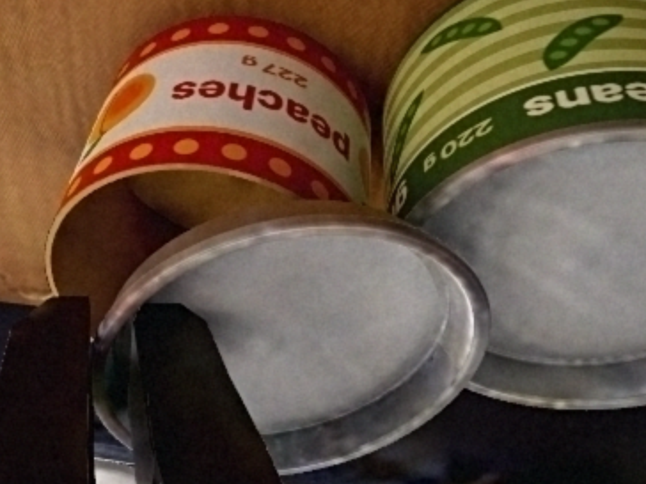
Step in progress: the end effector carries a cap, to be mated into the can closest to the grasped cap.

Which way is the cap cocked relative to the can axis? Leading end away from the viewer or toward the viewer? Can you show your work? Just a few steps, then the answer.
Leading end at (277, 330)
10 mm back along its center line: (289, 376)
If it were straight, that would be at (272, 376)
The difference has a component of 1.0 px toward the viewer
At about 3.67 px/mm, that's 1.0 / 3.67 = 0.3 mm
Its tail end leans asin(0.3 / 10) = 2° that way, so its leading end points away from the viewer
Answer: Away
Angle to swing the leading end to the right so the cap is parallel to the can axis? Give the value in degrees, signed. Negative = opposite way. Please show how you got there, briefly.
Leading end at (277, 330)
10 mm back along its center line: (289, 376)
If it were straight, that would be at (272, 376)
The difference has a component of 17.0 px to the right
At about 6.14 px/mm, that's 17.0 / 6.14 = 2.8 mm
Its tail end leans asin(2.8 / 10) = 16° that way, so its leading end points to the left
Answer: 16
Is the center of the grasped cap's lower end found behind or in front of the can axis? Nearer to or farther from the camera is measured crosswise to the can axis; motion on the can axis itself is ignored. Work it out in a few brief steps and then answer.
Leading end at (277, 330), can at (202, 291)
Gap along the axis ≈ 16.0 mm
Pushed straight in, it lands at (284, 266)
Its miss has a component of 38.1 px toward the viewer
Scale that way ≈ 3.53 px/mm
Offset = 38.1 / 3.53 = 10.8 mm
Answer: In front
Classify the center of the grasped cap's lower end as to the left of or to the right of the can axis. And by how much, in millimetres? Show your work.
Leading end at (277, 330), can at (202, 291)
Gap along the axis ≈ 16.0 mm
Pushed straight in, it lands at (284, 266)
Its miss has a component of 77.2 px to the right
Scale that way ≈ 5.18 px/mm
Offset = 77.2 / 5.18 = 14.9 mm
Answer: Right, 14.9 mm
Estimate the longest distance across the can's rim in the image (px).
316 px
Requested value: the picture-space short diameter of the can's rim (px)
211 px
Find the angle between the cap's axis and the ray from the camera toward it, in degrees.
51 deg
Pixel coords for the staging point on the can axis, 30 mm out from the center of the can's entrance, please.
(176, 417)
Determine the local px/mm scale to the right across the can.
5.0
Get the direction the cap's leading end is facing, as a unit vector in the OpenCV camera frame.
[-0.09, -0.70, 0.71]
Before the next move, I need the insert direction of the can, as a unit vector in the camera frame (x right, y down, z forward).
[0.19, -0.70, 0.69]
